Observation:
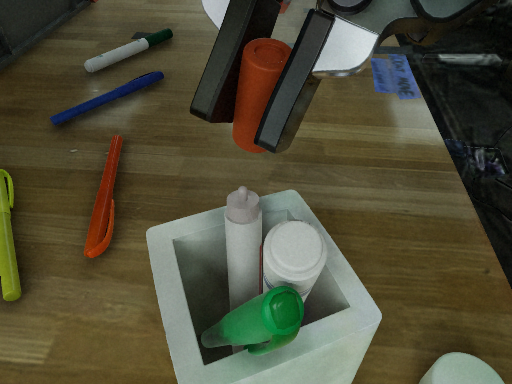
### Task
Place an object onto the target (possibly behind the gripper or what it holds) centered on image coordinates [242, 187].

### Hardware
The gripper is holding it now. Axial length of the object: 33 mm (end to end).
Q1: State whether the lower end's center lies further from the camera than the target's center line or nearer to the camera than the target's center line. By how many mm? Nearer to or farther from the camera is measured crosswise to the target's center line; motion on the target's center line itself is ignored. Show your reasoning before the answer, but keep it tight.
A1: Lower end at [254, 135], target at [242, 187]
Gap along the axis ≈ 16.8 mm
Pushed straight on, it lands at [254, 172]
Its miss has a component of 14.7 px further from the camera
Scale that way ≈ 1.81 px/mm
Offset = 14.7 / 1.81 = 8.1 mm
Answer: Further, 8.1 mm
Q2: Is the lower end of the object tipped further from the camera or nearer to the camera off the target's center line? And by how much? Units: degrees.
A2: Further, 12°
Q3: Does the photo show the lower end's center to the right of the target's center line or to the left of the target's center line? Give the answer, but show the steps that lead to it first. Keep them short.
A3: Lower end at [254, 135], target at [242, 187]
Gap along the axis ≈ 16.8 mm
Pushed straight on, it lands at [254, 172]
Its miss has a component of 12.5 px to the right
Scale that way ≈ 2.71 px/mm
Offset = 12.5 / 2.71 = 4.6 mm
Answer: Right
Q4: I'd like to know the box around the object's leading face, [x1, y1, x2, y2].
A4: [231, 119, 277, 153]
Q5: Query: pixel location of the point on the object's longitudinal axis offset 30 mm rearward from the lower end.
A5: [268, 61]
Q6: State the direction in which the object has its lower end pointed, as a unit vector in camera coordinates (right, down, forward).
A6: [-0.13, 0.56, 0.82]
